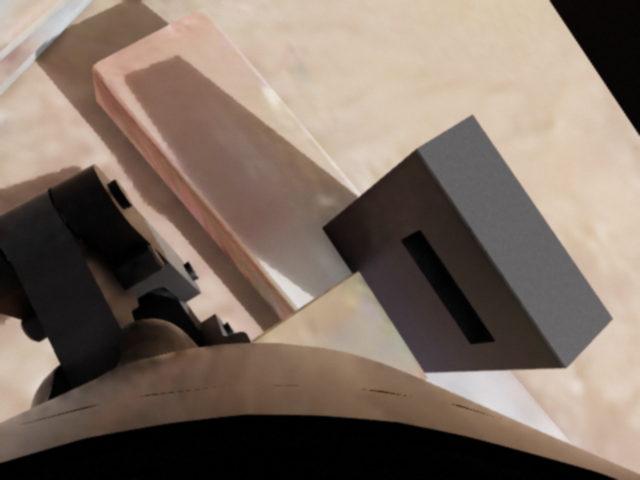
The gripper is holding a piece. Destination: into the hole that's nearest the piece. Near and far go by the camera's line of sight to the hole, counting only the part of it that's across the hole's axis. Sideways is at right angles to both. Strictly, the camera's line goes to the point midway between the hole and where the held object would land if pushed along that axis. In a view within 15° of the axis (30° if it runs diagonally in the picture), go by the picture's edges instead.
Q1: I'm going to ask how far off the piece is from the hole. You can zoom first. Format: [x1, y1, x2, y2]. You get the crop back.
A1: [340, 150, 590, 400]
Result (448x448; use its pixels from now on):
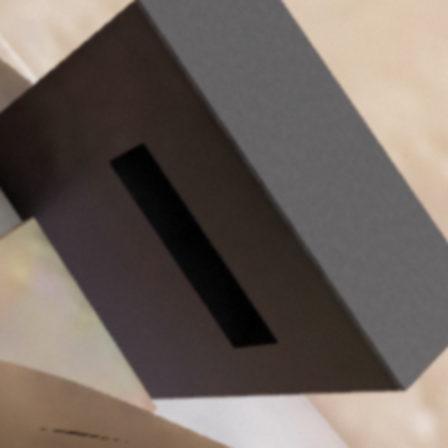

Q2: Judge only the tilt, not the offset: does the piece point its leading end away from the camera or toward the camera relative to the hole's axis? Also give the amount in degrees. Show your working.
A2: If it were straight, the piece would be seen about 65° from end-on
It's seen about 60° from end-on
Its back end leans 65 - 60 = 5° toward the camera, so its leading end points away from the camera
Answer: away, 5°

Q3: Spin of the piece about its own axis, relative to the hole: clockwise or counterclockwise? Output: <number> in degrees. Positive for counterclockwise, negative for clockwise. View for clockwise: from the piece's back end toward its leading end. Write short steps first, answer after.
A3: Across its leading end, its midline runs from (21, 222) to (143, 411)
Matched to the hole, that would run from (21, 222) to (143, 411)
So it's rolled about 0°
Answer: 0

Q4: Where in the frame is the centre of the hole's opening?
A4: (190, 248)

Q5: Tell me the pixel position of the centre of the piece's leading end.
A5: (82, 316)

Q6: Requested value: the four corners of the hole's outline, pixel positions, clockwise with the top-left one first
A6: (108, 161), (143, 142), (279, 343), (234, 348)

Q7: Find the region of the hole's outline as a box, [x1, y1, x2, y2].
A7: [108, 142, 279, 348]

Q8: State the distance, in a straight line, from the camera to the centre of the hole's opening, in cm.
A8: 22.4 cm

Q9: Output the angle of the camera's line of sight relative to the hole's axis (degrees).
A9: 57°

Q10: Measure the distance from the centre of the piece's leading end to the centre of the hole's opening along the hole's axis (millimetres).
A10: 33.3 mm

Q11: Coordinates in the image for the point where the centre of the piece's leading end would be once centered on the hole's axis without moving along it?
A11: (91, 328)

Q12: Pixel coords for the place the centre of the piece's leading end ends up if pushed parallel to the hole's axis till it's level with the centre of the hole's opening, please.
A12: (181, 237)
